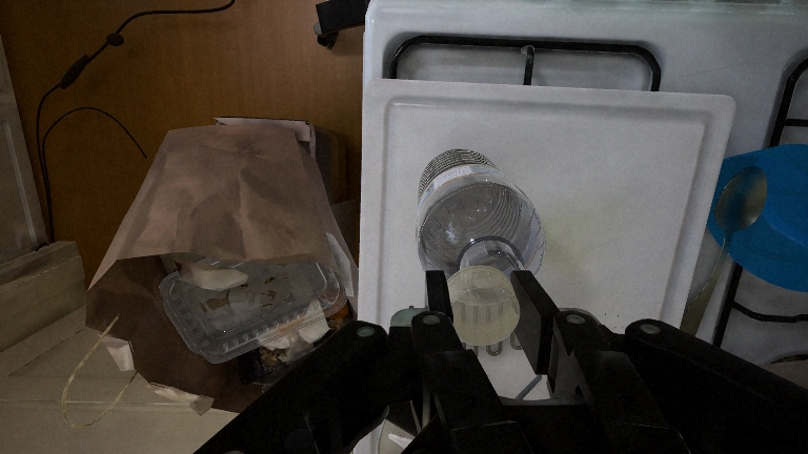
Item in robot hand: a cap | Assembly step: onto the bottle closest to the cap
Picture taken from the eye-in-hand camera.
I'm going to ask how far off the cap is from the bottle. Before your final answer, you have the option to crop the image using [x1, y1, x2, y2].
[420, 220, 560, 360]
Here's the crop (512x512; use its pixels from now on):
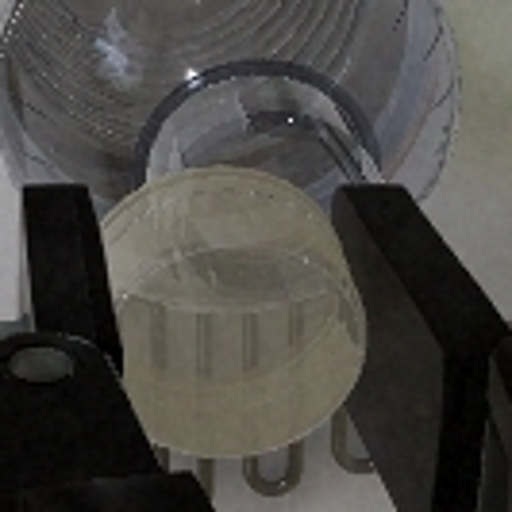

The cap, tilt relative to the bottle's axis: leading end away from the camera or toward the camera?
Toward

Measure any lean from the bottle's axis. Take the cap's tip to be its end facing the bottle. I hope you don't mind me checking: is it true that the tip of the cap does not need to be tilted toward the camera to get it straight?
Yes

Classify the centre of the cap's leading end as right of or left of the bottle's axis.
Left

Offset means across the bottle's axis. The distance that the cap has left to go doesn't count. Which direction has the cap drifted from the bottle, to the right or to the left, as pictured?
It has drifted to the left.

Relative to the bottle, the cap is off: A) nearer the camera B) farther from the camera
B

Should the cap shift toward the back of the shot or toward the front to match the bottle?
Toward the front
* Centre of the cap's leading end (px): x=210, y=280
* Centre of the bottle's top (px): x=270, y=214
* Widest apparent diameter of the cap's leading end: 266 px
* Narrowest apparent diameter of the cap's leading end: 219 px
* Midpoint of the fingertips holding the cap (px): x=203, y=268
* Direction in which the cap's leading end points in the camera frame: [0.00, -0.41, 0.91]
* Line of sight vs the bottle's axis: 24 degrees
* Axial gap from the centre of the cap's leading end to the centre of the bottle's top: 0.0075 m
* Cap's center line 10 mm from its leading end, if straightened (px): x=222, y=323
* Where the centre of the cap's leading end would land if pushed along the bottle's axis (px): x=202, y=250
